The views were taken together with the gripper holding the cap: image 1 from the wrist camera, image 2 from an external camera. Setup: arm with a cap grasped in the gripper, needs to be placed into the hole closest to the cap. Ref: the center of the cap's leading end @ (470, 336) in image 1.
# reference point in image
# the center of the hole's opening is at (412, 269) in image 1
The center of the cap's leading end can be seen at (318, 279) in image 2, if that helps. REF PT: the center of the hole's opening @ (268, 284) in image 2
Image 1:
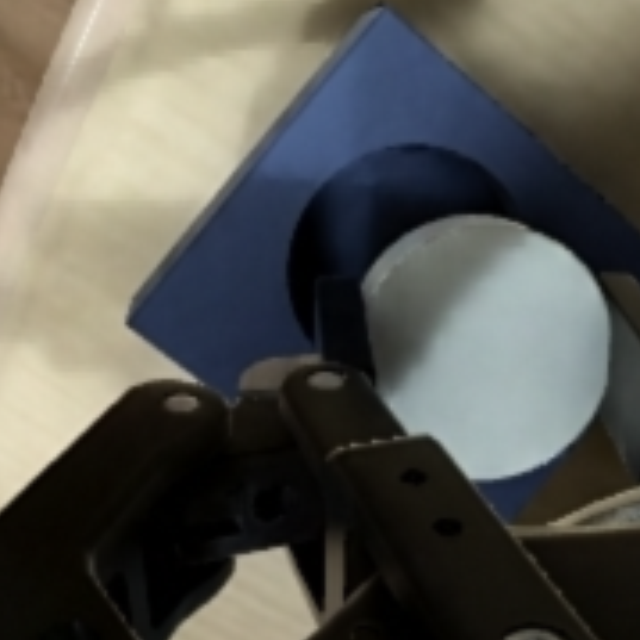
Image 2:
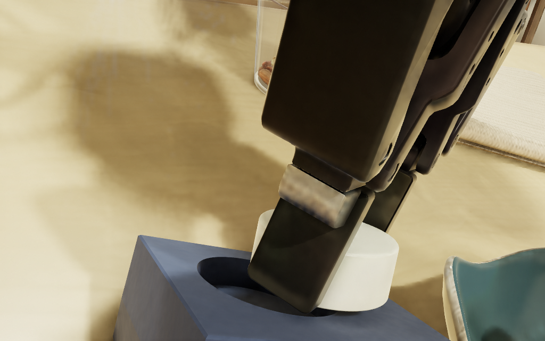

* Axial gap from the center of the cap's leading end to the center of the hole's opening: 4.4 mm
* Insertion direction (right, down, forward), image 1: [-0.15, -0.07, 0.99]
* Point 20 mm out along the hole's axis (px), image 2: (286, 222)

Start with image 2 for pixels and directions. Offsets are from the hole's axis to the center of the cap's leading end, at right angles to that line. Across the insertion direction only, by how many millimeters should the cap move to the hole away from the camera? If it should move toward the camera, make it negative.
-5.7 mm

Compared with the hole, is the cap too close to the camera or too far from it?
Too far
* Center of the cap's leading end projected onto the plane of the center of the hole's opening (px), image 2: (314, 292)

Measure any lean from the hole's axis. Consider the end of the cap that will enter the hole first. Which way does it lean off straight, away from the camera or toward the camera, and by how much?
Away from the camera, 5.3°

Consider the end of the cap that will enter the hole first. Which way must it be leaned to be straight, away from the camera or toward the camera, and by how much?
Toward the camera, 5.3°
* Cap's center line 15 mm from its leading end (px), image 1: (485, 354)
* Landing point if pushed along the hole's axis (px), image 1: (463, 330)
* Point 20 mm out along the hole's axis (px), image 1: (440, 291)

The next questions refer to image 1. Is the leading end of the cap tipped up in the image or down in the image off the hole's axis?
Down

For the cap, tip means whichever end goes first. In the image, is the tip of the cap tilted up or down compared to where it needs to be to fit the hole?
down

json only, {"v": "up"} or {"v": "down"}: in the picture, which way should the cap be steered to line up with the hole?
{"v": "up"}

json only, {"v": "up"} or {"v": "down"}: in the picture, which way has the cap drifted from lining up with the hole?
{"v": "down"}
